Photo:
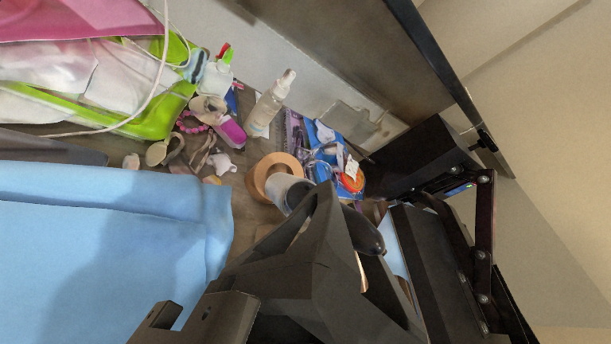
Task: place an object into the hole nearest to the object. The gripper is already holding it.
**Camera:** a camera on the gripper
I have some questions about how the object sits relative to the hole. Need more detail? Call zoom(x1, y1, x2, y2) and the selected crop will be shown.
zoom(230, 130, 330, 230)
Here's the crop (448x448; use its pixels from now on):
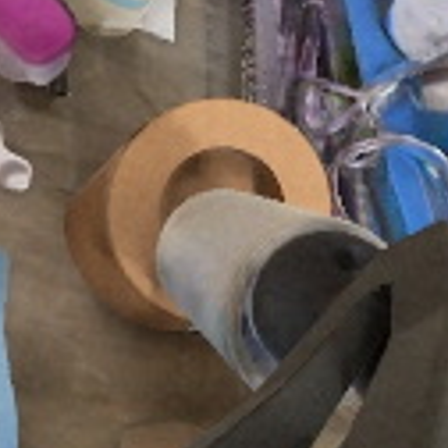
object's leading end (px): (221, 254)
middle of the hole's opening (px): (223, 211)
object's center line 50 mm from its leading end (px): (265, 285)
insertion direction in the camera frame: [-0.30, -0.02, 0.95]
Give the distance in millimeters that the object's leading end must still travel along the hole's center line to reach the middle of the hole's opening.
Can't tell exactly when looking along the axis: roughly 0 to 24 mm. A side view would help.
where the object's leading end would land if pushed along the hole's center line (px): (215, 250)
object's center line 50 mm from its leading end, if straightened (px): (254, 272)
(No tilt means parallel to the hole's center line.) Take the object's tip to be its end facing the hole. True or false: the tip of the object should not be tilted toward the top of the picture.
True
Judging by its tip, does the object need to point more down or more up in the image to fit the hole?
down
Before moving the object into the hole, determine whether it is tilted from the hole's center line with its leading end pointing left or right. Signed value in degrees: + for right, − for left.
-3
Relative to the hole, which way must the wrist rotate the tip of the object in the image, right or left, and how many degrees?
Right, 3 degrees
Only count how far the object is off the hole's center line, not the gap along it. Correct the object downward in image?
No
